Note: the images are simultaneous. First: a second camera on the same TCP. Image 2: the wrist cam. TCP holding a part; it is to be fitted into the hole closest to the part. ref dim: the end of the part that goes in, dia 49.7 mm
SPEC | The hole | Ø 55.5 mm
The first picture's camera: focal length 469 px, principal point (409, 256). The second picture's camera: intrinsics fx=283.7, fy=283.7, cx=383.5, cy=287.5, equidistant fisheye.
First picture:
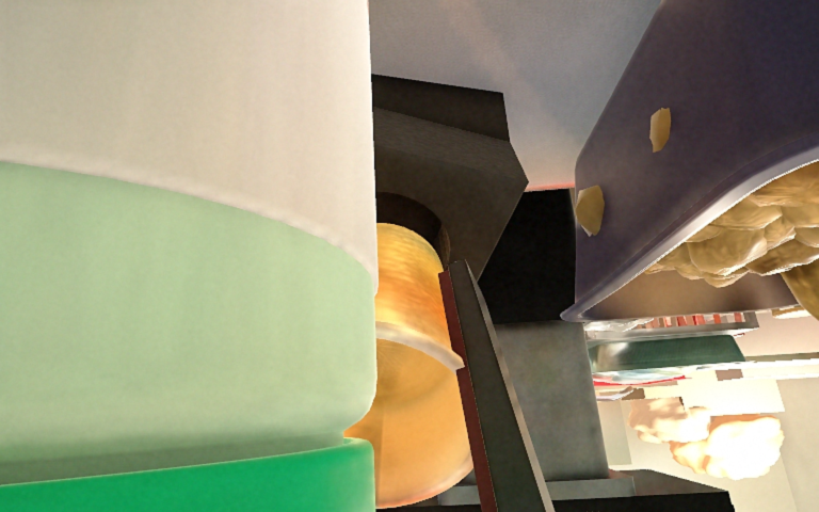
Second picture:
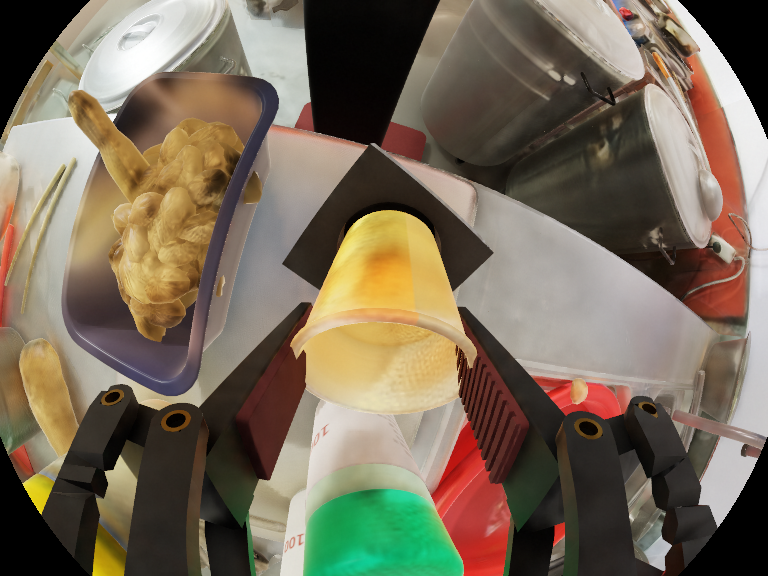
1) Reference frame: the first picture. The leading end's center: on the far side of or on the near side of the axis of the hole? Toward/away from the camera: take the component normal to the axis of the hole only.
far side
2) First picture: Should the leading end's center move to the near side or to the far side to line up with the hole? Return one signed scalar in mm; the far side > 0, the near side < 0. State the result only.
-5
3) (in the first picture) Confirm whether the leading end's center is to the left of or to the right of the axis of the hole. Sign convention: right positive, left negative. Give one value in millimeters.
2
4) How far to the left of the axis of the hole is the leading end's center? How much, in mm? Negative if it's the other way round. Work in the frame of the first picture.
-2
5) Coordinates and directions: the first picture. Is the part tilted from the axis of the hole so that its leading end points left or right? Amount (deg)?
right, 4°
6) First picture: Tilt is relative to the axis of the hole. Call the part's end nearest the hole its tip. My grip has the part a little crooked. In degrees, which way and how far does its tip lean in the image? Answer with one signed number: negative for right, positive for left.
-4°
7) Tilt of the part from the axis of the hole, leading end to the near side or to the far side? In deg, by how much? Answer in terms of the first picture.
far side, 12°
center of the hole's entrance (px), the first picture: (377, 254)
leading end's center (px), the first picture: (381, 277)
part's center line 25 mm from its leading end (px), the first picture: (376, 316)
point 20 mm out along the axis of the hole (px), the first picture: (376, 291)
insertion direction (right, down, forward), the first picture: [-0.05, -0.64, 0.77]
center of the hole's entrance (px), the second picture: (388, 253)
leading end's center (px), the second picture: (389, 250)
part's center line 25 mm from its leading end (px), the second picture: (387, 283)
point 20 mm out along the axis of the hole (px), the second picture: (388, 270)
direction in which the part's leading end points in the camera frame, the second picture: [0.05, -0.67, 0.74]
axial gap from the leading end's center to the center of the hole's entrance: 7 mm
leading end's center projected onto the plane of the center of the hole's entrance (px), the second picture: (389, 244)
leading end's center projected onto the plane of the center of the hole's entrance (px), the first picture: (381, 264)
